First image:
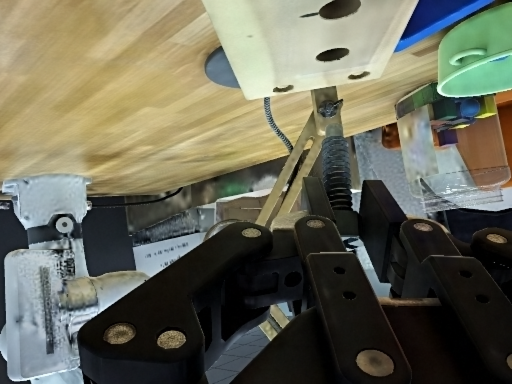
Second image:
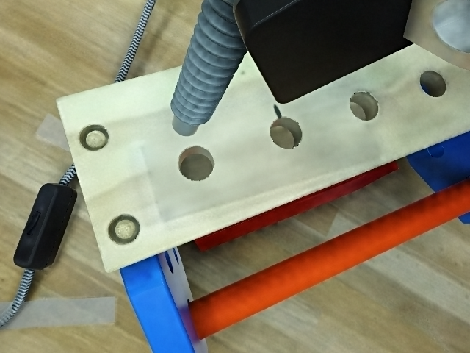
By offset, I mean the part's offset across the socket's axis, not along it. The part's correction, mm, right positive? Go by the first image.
4.2 mm
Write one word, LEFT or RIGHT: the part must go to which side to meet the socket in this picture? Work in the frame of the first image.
RIGHT
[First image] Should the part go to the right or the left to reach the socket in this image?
The right
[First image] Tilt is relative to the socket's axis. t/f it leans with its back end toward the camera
true
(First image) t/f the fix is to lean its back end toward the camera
false
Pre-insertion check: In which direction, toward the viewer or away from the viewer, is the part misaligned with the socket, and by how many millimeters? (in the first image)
Away from the viewer, 1.6 mm
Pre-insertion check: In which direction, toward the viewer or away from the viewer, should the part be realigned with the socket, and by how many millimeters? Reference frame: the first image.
Toward the viewer, 1.6 mm
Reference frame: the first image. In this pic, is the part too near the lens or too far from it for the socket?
Too far
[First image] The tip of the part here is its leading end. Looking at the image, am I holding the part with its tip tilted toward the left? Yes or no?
No
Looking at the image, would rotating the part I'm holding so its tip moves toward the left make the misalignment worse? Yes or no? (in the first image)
No
